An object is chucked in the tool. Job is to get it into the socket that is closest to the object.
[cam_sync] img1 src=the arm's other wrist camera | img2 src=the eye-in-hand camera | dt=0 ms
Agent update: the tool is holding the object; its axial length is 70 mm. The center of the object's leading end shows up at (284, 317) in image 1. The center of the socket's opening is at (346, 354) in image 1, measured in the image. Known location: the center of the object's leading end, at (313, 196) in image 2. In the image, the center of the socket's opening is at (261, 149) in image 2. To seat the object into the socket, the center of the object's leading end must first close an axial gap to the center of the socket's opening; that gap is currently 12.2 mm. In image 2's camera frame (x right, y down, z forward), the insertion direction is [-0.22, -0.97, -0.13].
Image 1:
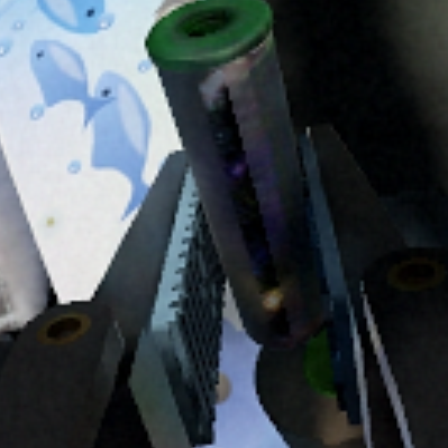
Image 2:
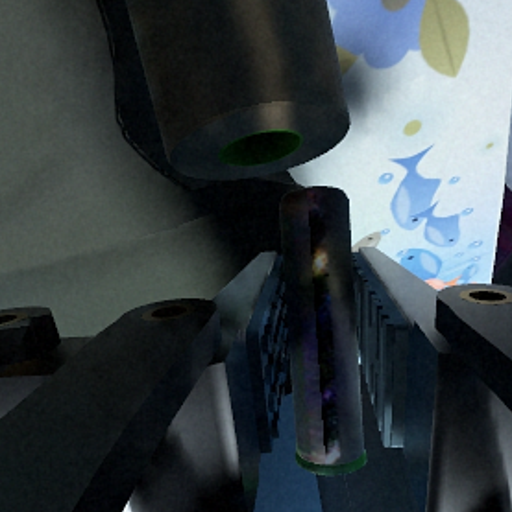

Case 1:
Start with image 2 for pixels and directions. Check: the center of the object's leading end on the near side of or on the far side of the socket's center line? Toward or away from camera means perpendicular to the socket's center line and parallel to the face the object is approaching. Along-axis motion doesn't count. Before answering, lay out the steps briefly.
Image 2: leading end at (313, 196), socket at (261, 149)
Image 1: leading end at (284, 317), socket at (346, 354)
Let g be the gap along the axis, d the offset away from image 2's camera, and s the offset to the right in image 2
s ≈ 9.9 mm
In image 2 it looks 12.9 mm out along the axis: 0.95 g + 0.32 d - 0.02 s = 12.9
In image 1 it looks 12.6 mm out along the axis: 0.62 g + 0.77 d + 0.14 s = 12.6
Solving: g = 12.2 mm, d = 4.8 mm
Answer: far side

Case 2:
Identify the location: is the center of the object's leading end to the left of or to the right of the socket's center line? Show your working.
Leading end at (313, 196), socket at (261, 149)
Gap along the axis ≈ 12.2 mm
Pushed straight in, it lands at (302, 146)
Its miss has a component of 40.6 px right
Scale that way ≈ 4.1 px/mm
Offset = 40.6 / 4.1 = 9.9 mm
Answer: right

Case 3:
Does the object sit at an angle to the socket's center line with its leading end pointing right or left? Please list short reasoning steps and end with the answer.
Leading end at (313, 196)
50 mm back along its center line: (323, 389)
If it were straight, that would be at (353, 382)
The difference has a component of 31.3 px left
At about 3.74 px/mm, that's 31.3 / 3.74 = 8.4 mm
Its tail end leans asin(8.4 / 50) = 10° that way, so its leading end points right
Answer: right

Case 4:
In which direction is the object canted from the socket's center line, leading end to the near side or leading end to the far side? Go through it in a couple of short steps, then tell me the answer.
If it were straight, the object would be seen about 79° from end-on
It's seen about 75° from end-on
Its tail end leans 79 - 75 = 4° to the near side, so its leading end points to the far side
Answer: far side
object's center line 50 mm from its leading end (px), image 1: (239, 130)
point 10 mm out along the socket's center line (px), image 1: (334, 327)
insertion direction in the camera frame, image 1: [0.38, 0.75, 0.54]
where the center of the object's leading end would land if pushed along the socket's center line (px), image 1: (301, 350)

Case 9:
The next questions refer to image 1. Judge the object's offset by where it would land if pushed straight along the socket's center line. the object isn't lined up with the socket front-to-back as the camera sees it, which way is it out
back, away from the camera

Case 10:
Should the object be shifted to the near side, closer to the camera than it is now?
Yes

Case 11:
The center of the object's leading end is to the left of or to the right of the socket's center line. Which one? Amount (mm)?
left, 8.6 mm

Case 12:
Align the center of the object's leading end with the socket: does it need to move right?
yes
